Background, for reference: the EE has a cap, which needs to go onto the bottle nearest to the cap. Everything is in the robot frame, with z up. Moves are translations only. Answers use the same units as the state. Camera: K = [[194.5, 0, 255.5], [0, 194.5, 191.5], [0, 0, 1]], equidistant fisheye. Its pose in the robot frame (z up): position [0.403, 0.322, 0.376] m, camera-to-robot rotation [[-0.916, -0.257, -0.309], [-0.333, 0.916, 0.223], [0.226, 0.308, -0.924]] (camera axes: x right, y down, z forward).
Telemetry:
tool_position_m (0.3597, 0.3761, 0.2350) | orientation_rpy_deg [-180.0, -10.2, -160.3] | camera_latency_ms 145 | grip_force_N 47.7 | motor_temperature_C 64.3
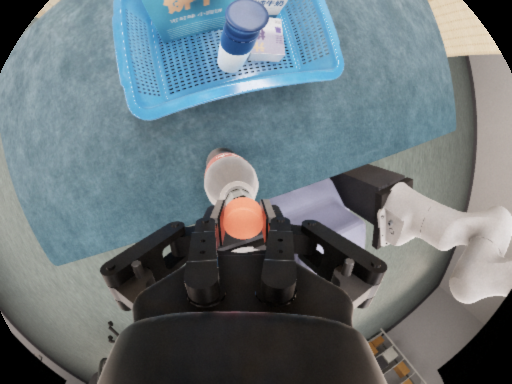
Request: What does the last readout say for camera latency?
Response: 145 ms

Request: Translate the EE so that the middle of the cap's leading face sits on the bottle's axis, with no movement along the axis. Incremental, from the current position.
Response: (0.0010, -0.0015, 0.0000)

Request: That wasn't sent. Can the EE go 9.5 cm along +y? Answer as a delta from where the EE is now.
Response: (0.0000, 0.0950, 0.0000)
